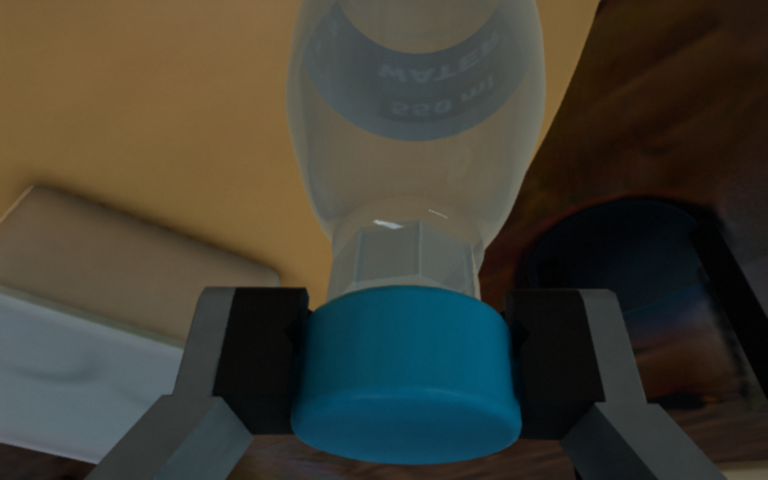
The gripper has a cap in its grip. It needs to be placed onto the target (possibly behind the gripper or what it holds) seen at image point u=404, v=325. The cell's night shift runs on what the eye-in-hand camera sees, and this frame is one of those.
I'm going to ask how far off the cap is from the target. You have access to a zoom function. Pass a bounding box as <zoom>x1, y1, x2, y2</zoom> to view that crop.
<zoom>220, 120, 580, 480</zoom>
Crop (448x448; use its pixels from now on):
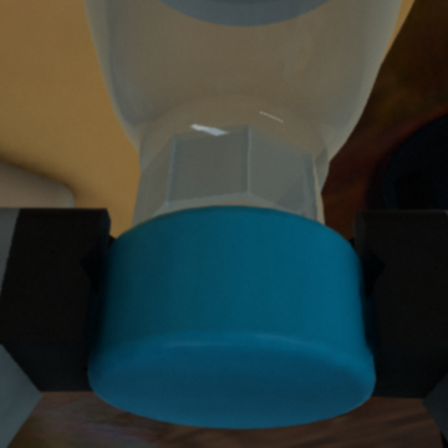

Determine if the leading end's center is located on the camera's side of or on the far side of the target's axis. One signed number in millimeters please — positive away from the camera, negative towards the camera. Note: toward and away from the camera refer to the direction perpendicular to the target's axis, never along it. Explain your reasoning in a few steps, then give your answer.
Leading end at (231, 268), target at (228, 255)
Gap along the axis ≈ 3.4 mm
Pushed straight on, it lands at (231, 245)
Its miss has a component of 10.3 px towards the camera
Scale that way ≈ 4.61 px/mm
Offset = 10.3 / 4.61 = 2.2 mm
Answer: -2.2

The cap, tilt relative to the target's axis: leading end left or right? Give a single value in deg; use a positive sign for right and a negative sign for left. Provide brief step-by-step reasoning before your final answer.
Leading end at (231, 268)
10 mm back along its center line: (230, 349)
If it were straight, that would be at (228, 344)
The difference has a component of 2.1 px right
At about 8.98 px/mm, that's 2.1 / 8.98 = 0.2 mm
Its tail end leans asin(0.2 / 10) = 1° that way, so its leading end points left
Answer: -1

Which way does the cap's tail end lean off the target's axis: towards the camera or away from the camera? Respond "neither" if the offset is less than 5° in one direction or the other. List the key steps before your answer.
Leading end at (231, 268)
10 mm back along its center line: (230, 349)
If it were straight, that would be at (228, 344)
The difference has a component of 5.3 px away from the camera
At about 4.26 px/mm, that's 5.3 / 4.26 = 1.2 mm
Its tail end leans asin(1.2 / 10) = 7° that way, so its leading end points towards the camera
Answer: away
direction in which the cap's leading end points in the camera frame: [0.03, -0.80, 0.60]
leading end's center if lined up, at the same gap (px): (228, 278)
